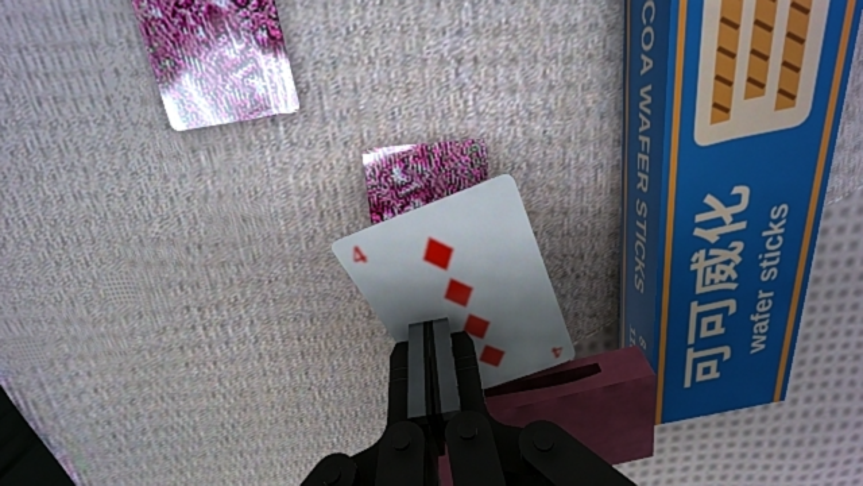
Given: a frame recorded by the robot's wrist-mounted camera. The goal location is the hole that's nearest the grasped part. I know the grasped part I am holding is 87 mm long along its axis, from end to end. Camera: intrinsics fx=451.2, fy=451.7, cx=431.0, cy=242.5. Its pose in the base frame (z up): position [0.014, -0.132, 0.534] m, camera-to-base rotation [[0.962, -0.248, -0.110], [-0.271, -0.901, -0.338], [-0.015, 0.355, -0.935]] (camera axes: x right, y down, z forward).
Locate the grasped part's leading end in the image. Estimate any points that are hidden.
[506, 381]
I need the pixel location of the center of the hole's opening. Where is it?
[523, 386]
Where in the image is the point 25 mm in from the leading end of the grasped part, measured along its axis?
[485, 342]
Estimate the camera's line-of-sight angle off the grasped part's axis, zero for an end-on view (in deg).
37
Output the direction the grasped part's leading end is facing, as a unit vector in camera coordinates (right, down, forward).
[0.39, 0.73, 0.56]
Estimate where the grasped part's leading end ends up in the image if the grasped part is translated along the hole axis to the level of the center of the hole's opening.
[508, 389]
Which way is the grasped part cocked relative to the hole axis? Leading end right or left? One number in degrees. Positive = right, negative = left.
8
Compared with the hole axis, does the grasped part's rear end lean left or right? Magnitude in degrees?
8 deg left
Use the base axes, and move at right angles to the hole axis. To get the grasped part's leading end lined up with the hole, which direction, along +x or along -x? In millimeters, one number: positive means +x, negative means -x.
5.8
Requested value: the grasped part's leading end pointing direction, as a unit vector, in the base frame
[0.13, -0.95, -0.27]
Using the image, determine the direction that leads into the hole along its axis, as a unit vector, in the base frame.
[0.00, -0.96, -0.27]
